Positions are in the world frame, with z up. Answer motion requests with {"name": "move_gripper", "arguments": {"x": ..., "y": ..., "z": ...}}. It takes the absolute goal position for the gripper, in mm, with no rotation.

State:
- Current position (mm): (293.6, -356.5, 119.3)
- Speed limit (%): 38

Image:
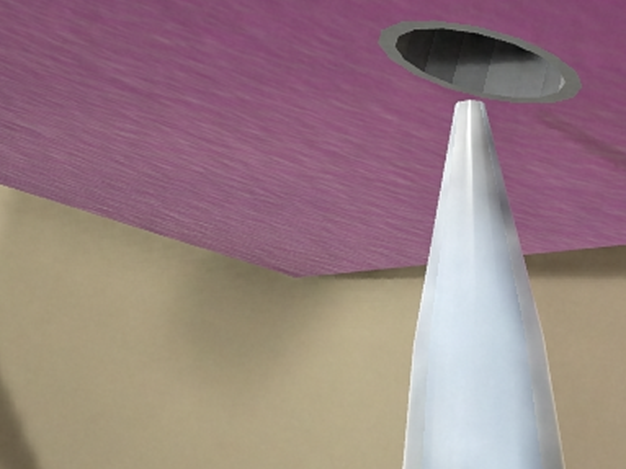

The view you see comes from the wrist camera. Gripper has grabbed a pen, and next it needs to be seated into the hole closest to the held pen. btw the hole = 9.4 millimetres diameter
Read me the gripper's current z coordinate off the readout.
119.3 mm
